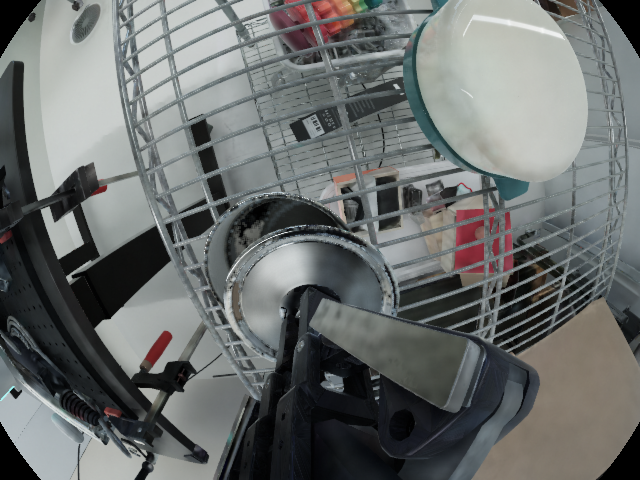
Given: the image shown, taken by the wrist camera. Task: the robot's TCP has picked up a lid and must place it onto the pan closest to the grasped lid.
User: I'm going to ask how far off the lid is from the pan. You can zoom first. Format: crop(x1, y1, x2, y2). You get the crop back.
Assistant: crop(140, 60, 480, 400)
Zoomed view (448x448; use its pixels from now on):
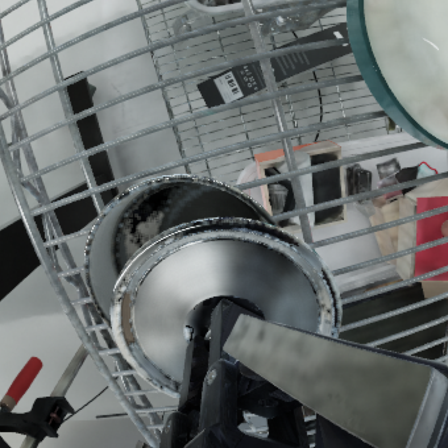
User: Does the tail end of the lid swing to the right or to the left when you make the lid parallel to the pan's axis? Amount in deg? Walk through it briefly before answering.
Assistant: Leading end at x=226, y=326
10 mm back along its center line: x=226, y=340
If it were straight, that would be at x=225, y=340
The difference has a component of 0.3 px to the right
At about 2.5 px/mm, that's 0.3 / 2.5 = 0.1 mm
Its tail end leans asin(0.1 / 10) = 1° that way, so its leading end points to the left
=> Left, 1°
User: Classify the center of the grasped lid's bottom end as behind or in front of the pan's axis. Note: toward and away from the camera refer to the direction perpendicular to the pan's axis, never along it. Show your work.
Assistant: Leading end at x=226, y=326, pan at x=184, y=284
Gap along the axis ≈ 15.1 mm
Pushed straight on, it lands at x=226, y=307
Its miss has a component of 17.1 px away from the viewer
Scale that way ≈ 1.88 px/mm
Offset = 17.1 / 1.88 = 9.1 mm
=> Behind
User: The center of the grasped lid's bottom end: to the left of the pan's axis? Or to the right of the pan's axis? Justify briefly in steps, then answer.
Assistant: Leading end at x=226, y=326, pan at x=184, y=284
Gap along the axis ≈ 15.1 mm
Pushed straight on, it lands at x=226, y=307
Its miss has a component of 44.8 px to the right
Scale that way ≈ 2.2 px/mm
Offset = 44.8 / 2.2 = 20.4 mm
=> Right
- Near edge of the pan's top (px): x=197, y=175
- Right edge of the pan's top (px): x=291, y=298
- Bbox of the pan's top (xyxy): [83, 175, 292, 366]
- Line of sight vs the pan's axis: 29°
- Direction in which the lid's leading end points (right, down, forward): [-0.03, -0.35, 0.94]
